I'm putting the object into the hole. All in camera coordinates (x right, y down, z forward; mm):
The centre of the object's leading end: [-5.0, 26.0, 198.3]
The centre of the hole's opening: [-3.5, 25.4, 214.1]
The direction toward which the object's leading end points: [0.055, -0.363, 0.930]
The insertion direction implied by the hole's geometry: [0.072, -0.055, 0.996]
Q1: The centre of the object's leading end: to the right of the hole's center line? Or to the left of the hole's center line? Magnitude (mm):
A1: left, 0.3 mm
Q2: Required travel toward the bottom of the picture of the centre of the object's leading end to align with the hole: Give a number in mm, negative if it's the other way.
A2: +0.3
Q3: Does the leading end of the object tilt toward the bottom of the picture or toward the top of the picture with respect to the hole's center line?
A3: up
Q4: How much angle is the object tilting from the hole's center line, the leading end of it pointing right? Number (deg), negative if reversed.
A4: -1
